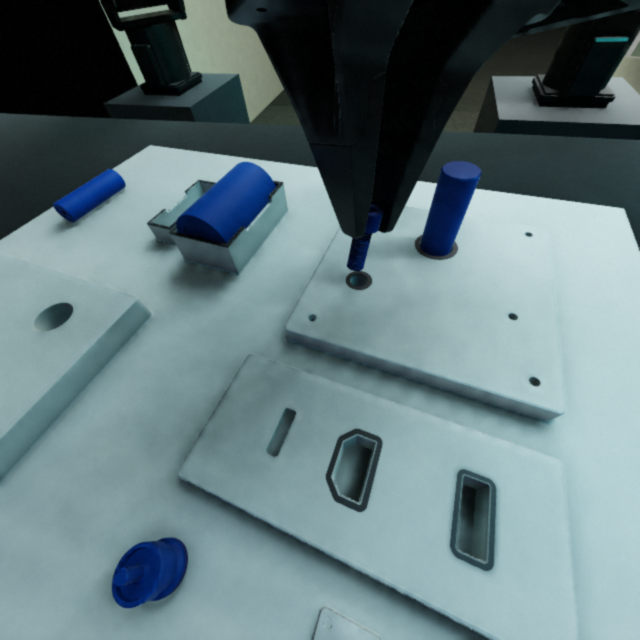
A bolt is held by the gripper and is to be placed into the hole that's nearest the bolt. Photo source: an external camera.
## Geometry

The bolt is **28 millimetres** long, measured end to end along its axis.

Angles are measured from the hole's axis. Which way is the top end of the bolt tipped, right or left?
It's tipped right.
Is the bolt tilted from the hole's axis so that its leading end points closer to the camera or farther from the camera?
Closer
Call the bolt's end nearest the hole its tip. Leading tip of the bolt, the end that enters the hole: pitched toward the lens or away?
Toward the lens
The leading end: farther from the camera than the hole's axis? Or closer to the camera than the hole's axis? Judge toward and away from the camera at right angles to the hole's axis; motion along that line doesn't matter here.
Farther
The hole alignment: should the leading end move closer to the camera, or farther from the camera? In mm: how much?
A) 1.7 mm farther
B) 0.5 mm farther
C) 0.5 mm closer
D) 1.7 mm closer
D
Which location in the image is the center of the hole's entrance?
(358, 280)
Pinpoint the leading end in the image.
(355, 266)
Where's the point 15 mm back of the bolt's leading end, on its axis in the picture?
(361, 238)
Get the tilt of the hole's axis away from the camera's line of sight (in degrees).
44°
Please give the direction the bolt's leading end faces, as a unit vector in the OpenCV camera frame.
[-0.11, 0.72, 0.69]
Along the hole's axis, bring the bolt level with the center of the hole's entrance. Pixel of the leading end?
(354, 277)
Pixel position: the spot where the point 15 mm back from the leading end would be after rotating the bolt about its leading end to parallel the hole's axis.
(356, 241)
